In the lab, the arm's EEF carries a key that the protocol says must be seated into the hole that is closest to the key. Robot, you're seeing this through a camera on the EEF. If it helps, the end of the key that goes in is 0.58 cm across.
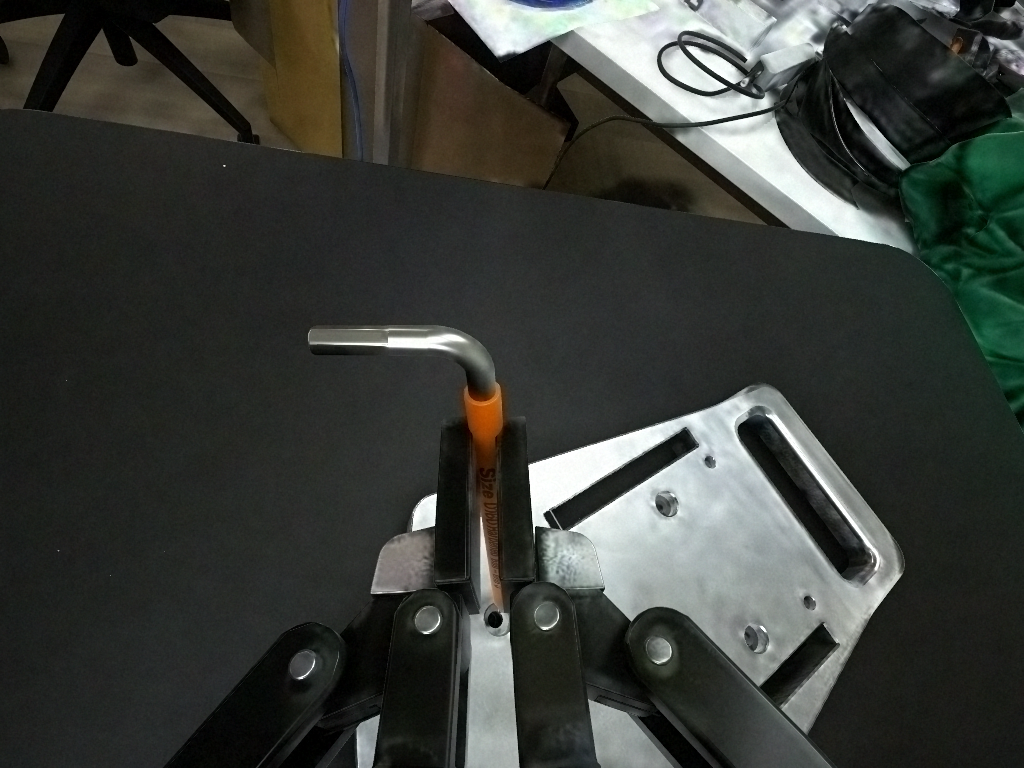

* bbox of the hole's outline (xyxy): [485, 603, 512, 635]
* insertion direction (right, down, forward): [-0.26, 0.43, 0.87]
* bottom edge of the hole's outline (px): (498, 635)
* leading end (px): (503, 607)

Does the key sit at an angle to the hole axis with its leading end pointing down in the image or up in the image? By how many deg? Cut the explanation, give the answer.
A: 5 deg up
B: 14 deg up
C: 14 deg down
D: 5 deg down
C

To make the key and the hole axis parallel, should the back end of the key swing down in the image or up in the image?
down
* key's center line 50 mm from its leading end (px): (498, 560)
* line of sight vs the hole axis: 14 deg

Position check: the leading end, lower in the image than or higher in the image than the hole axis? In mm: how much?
higher, 4 mm
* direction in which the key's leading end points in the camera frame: [0.02, 0.64, 0.77]

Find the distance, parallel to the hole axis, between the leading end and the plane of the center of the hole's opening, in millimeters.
Can't tell exactly from nearly end-on: roughly 0 to 13 mm. A side view would help.
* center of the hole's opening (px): (499, 619)

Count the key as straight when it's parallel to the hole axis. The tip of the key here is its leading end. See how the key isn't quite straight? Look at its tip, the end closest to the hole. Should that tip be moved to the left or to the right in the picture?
Left
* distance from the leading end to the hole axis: 4 mm
